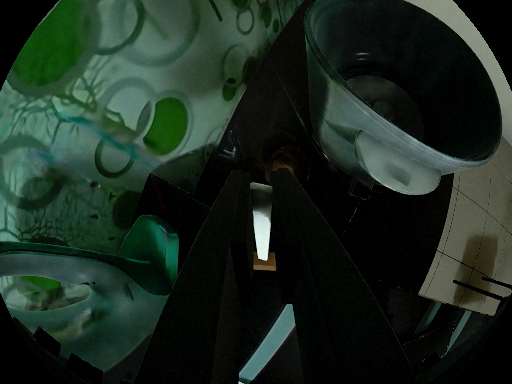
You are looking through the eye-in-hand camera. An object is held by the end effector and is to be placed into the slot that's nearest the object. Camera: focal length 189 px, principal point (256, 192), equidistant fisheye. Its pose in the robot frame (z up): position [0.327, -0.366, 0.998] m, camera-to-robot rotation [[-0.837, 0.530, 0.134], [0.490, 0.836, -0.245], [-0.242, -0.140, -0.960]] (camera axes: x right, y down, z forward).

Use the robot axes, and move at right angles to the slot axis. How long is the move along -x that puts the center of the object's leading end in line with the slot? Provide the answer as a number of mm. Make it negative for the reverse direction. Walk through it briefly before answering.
Move right ≈ 0.3 mm, along [-0.89, 0.45, -0.10]
Move down in the image ≈ -0.4 mm, along [0.38, 0.84, 0.38]
x: 0.3 × -0.89 + -0.4 × 0.38 = -0.4 mm
So: +0.4

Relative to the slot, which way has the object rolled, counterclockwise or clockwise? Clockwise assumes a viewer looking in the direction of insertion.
clockwise

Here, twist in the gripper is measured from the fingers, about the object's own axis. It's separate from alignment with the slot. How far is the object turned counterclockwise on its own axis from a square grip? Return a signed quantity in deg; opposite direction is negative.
-18

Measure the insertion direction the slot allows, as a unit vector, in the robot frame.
[0.25, 0.30, -0.92]

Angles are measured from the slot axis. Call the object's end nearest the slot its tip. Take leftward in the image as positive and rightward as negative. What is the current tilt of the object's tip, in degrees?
7°

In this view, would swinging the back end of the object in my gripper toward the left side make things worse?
No

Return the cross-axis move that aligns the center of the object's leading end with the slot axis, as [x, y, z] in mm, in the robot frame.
[-0.4, -0.2, -0.2]
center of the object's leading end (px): (262, 257)
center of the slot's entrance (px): (263, 258)
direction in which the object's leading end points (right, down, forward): [0.04, 0.52, 0.85]
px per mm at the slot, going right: 1.2

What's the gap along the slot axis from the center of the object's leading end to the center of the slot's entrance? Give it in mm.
Can't tell exactly from nearly end-on: probably 0 to 5 mm. A look from the side would settle it.
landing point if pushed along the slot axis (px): (263, 258)
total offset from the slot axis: 0.5 mm
